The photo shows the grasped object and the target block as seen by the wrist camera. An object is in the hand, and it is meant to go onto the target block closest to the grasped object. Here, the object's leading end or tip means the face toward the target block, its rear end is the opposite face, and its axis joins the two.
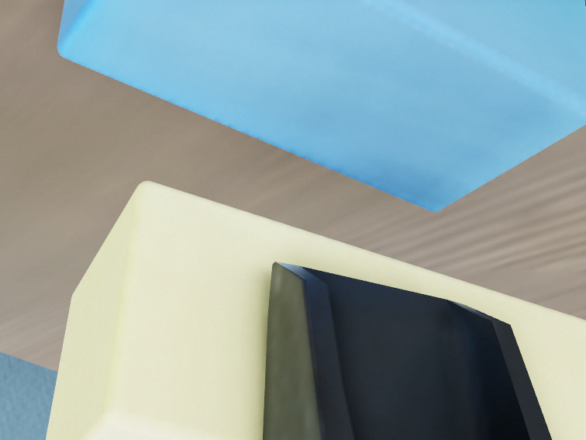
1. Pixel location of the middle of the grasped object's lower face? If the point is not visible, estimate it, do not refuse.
(325, 305)
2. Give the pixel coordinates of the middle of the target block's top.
(332, 88)
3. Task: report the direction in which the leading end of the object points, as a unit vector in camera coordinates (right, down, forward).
[0.09, -0.86, 0.51]
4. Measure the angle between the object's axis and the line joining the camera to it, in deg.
59°
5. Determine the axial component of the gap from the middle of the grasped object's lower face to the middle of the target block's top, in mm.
19.2 mm
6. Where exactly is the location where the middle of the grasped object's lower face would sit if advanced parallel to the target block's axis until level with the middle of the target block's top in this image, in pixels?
(326, 181)
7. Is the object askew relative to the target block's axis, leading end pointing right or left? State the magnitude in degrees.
0°
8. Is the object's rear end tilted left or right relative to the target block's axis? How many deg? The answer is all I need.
0°
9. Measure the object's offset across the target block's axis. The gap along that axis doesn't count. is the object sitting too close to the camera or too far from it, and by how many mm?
too far from the camera, 20.6 mm
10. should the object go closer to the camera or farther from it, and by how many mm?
closer to the camera, 20.6 mm
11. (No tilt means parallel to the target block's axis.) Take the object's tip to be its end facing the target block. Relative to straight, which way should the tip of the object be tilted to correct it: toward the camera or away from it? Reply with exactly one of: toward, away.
toward
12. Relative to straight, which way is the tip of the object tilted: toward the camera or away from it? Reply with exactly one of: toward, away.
away
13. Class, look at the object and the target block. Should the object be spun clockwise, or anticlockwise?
clockwise
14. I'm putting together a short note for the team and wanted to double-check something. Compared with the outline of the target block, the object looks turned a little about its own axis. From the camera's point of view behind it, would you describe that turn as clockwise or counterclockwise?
Counterclockwise
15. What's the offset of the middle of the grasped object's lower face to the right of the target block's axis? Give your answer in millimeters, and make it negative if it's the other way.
-0.6
